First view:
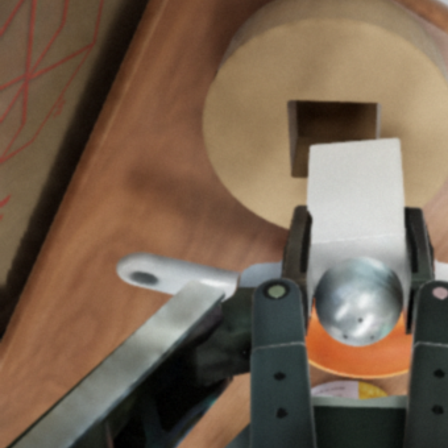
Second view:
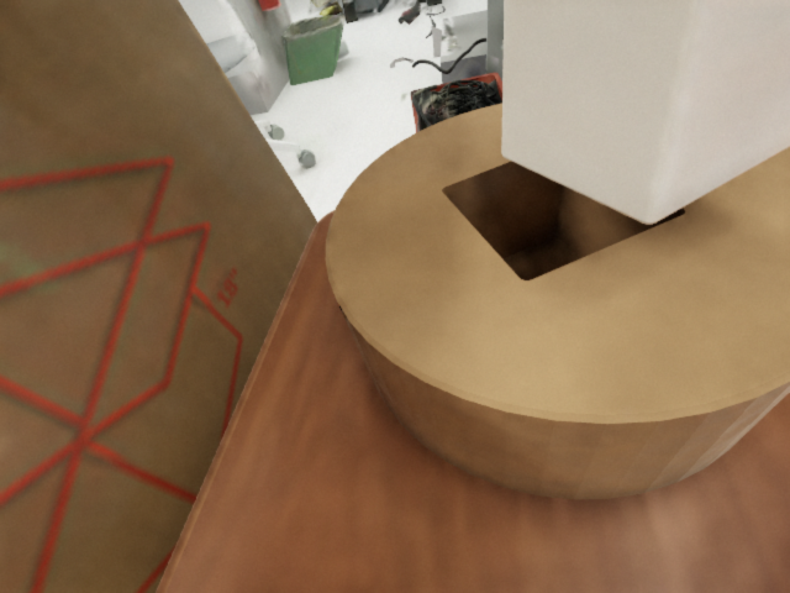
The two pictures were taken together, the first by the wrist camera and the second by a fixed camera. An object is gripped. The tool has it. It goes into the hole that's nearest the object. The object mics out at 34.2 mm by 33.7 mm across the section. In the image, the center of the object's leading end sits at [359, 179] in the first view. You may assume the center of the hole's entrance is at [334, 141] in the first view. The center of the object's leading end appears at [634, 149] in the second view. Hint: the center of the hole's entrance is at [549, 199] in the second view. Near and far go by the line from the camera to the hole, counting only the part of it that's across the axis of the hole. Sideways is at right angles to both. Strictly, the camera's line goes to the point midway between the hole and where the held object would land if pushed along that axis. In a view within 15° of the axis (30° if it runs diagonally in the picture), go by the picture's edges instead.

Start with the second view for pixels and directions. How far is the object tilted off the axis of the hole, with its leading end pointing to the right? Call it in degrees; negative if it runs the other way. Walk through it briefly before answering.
Leading end at [634, 149]
20 mm back along its center line: [658, 20]
If it were straight, that would be at [667, 22]
The difference has a component of 8.9 px to the left
At about 7.99 px/mm, that's 8.9 / 7.99 = 1.1 mm
Its rear end leans asin(1.1 / 20) = 3° that way, so its leading end points to the right
Answer: +3
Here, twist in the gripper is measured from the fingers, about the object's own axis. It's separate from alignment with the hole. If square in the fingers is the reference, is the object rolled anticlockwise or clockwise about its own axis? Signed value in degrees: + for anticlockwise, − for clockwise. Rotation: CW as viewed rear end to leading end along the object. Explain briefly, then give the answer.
Across its leading end, its midline runs from [564, 126] to [732, 182]
Square in the fingers, that would run from [574, 122] to [720, 188]
So it's rolled about 8° anticlockwise
Answer: +8
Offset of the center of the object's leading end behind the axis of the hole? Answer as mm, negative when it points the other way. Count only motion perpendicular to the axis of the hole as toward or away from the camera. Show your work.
The second view: leading end at [634, 149], hole at [549, 199]
The first view: leading end at [359, 179], hole at [334, 141]
Let g be the gap along the axis, d the offset away from the second view's camera, and s the offset to the right in the second view
s ≈ 13.5 mm
In the second view it looks 8.9 mm out along the axis: 0.81 g + 0.59 d - 0.05 s = 8.9
In the first view it looks 13.9 mm out along the axis: 0.53 g - 0.65 d + 0.54 s = 13.9
Solving: g = 12.1 mm, d = -0.3 mm
Answer: -0.3
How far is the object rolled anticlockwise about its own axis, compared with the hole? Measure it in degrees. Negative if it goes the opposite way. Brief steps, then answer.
Across its leading end, its midline runs from [564, 126] to [732, 182]
Matched to the hole, that would run from [573, 122] to [721, 187]
So it's rolled about 7° anticlockwise
Answer: +7
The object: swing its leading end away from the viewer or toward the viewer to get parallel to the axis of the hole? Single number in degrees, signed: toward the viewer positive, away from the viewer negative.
-3
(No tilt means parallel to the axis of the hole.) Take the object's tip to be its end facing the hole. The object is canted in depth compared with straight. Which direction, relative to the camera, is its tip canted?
Toward the camera
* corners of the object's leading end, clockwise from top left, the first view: [309, 144], [399, 136], [405, 211], [321, 218]
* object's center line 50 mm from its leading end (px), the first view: [359, 261]
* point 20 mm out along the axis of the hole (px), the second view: [559, 106]
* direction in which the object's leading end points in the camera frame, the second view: [0.22, 0.71, 0.67]
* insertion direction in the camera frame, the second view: [0.19, 0.66, 0.73]
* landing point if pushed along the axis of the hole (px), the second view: [620, 204]
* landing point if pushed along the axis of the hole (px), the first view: [359, 161]
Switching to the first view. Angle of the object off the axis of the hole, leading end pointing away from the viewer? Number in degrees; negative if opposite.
+4
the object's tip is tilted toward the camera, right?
no
